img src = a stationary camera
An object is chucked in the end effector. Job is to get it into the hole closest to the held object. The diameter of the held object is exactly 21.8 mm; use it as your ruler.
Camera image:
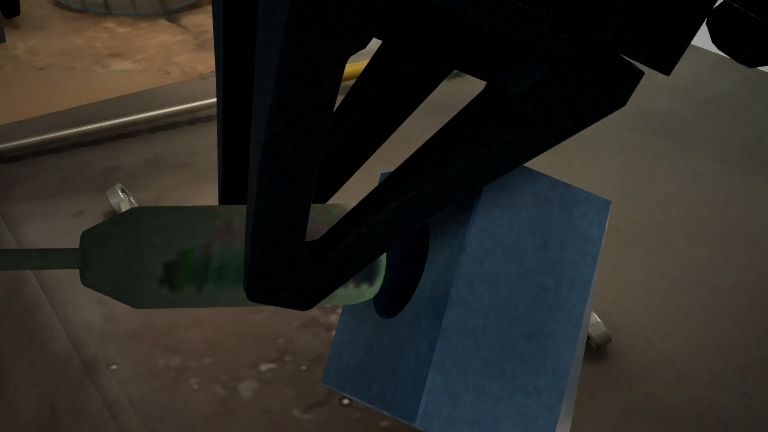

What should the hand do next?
Swing the object's tail end 18° up in the image and 3° away from the camera, pivoting on its leading end. Then push it straight in.

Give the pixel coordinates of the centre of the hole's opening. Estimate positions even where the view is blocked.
[399, 264]

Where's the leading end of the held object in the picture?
[367, 253]

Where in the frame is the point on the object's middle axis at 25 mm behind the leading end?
[257, 255]

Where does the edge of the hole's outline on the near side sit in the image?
[423, 272]

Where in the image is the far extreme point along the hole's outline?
[378, 257]

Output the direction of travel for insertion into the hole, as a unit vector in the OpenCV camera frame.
[0.87, 0.31, 0.38]

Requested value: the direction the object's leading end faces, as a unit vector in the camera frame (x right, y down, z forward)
[0.90, 0.00, 0.43]

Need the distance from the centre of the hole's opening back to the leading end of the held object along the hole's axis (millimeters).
8.0

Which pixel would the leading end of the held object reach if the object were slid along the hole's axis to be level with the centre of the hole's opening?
[399, 263]

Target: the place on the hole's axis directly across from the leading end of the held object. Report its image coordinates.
[368, 253]
